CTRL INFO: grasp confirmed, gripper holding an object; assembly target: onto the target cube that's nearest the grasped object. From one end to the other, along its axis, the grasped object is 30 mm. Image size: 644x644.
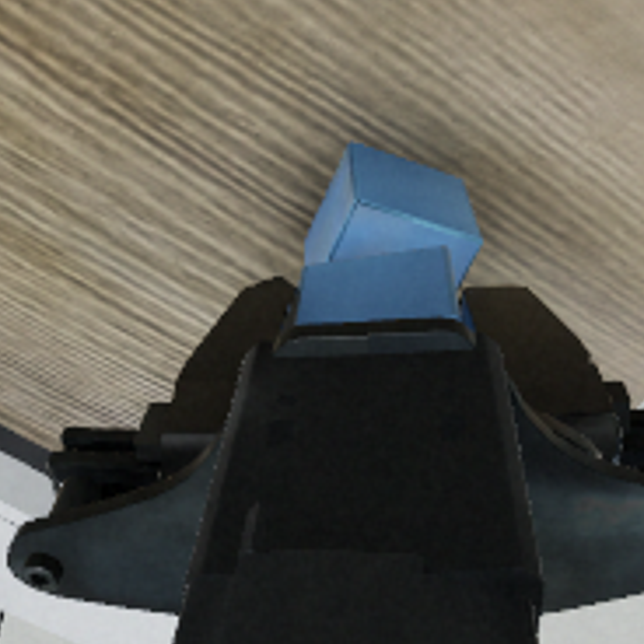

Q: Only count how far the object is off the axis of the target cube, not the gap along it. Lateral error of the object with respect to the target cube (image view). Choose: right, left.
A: Left

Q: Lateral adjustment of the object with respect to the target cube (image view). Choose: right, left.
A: Right

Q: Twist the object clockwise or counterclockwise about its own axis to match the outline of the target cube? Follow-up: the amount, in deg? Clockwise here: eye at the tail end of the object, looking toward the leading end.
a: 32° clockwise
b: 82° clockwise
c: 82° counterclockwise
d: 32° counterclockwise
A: a

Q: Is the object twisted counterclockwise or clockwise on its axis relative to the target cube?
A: counterclockwise

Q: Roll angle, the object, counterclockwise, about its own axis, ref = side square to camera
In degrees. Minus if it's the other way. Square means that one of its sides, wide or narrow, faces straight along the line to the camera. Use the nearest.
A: 9

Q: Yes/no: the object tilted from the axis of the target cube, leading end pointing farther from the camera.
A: yes

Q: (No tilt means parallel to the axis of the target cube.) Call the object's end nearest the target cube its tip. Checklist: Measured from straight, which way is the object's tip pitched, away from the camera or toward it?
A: The tip is pitched 8° away from the camera.

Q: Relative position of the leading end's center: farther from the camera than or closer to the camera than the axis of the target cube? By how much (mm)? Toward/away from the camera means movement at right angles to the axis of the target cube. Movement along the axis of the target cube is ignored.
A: closer, 0.5 mm
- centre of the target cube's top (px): [392, 278]
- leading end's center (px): [385, 316]
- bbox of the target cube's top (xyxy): [301, 197, 486, 349]
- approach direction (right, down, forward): [0.02, -0.39, 0.92]
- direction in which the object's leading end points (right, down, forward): [0.10, -0.27, 0.96]
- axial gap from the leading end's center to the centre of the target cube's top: 14.1 mm
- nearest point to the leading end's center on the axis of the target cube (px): [398, 317]
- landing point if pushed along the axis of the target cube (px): [380, 277]
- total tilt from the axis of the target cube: 9°
